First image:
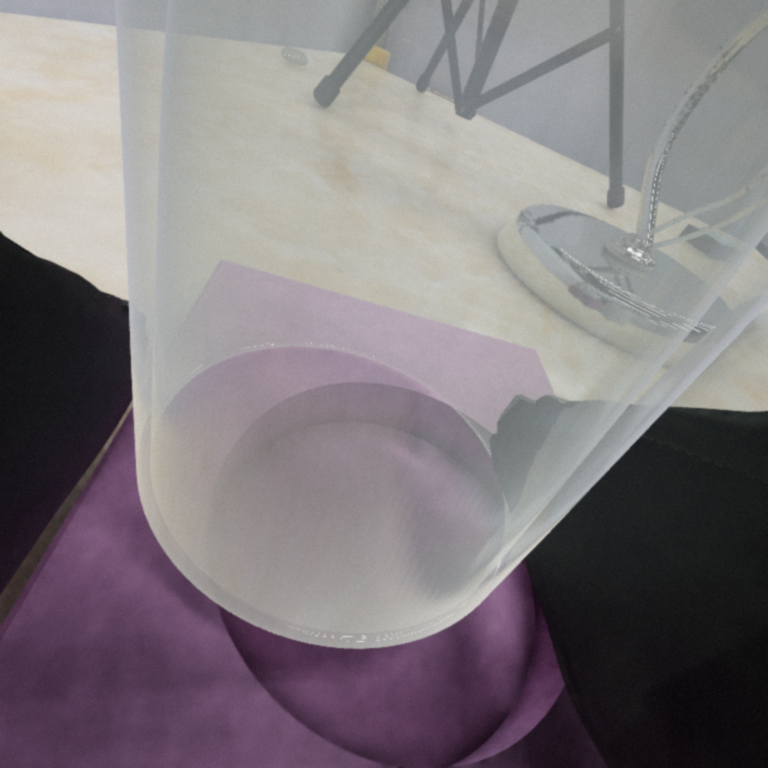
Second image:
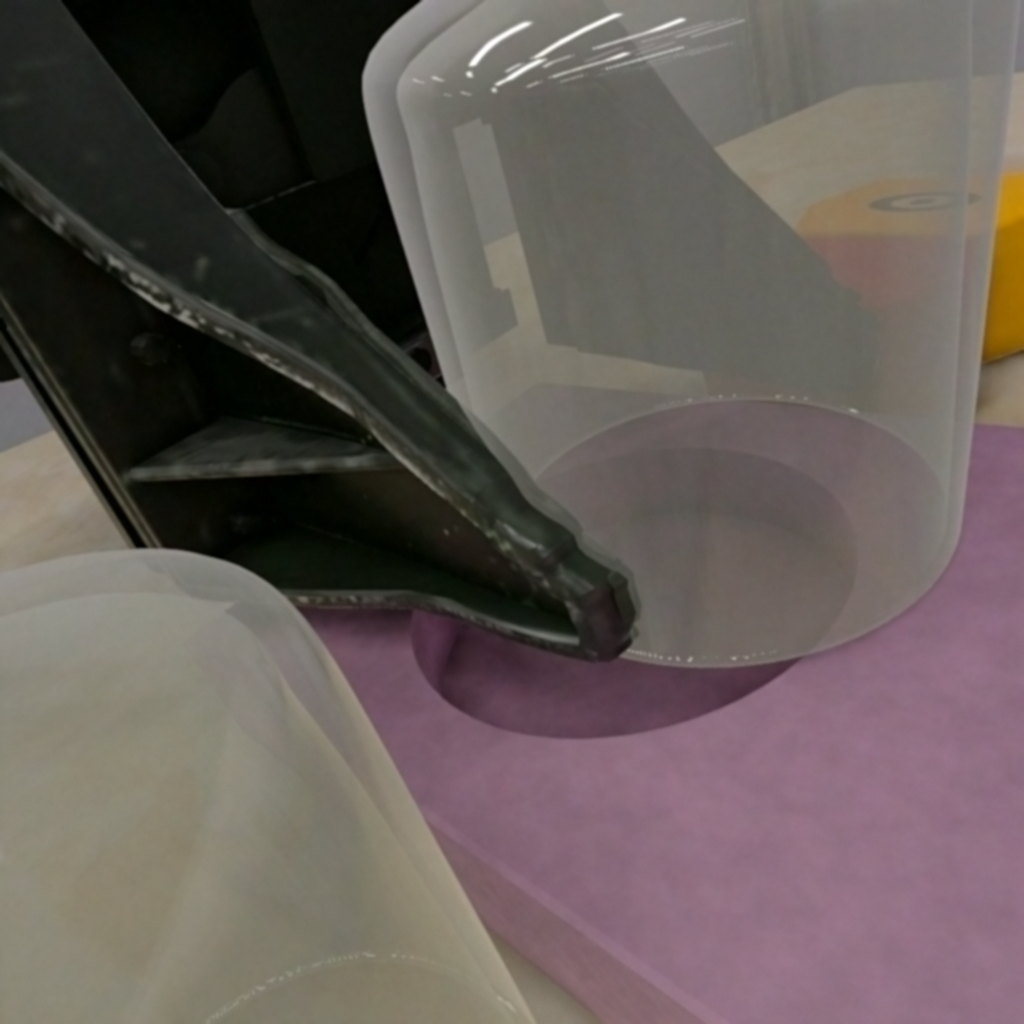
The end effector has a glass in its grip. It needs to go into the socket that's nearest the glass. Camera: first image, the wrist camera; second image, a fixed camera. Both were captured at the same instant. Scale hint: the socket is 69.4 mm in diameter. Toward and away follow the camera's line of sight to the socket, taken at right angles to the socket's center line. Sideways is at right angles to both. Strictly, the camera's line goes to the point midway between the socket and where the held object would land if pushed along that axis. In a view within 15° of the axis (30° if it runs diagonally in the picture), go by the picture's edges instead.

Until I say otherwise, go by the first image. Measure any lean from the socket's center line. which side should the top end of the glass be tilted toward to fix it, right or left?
right
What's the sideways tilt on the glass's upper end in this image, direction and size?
Left, 3°
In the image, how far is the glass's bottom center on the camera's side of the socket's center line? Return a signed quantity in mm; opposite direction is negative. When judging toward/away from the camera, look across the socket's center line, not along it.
-2.7
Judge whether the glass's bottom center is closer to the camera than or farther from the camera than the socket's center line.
farther
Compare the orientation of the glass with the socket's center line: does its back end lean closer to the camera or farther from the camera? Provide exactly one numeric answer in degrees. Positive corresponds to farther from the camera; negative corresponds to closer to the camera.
+5
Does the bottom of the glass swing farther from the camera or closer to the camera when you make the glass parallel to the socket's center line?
farther
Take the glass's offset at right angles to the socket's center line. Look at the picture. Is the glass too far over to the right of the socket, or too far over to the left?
left
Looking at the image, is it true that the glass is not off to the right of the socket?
Yes
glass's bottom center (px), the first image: [345, 449]
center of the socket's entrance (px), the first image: [409, 516]
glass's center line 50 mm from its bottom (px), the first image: [452, 170]
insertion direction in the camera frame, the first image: [-0.32, 0.69, 0.65]
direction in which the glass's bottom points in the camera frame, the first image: [-0.31, 0.76, 0.57]
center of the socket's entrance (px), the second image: [618, 564]
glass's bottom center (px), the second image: [712, 505]
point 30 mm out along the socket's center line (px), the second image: [568, 395]
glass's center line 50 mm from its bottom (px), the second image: [677, 173]
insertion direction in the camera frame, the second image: [0.30, 0.81, 0.50]
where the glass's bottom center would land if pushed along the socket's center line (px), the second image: [716, 526]
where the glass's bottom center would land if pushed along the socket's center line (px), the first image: [340, 461]
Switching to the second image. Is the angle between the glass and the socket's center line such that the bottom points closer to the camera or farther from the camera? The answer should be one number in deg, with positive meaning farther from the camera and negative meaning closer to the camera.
+3
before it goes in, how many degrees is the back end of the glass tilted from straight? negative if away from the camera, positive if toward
+3°
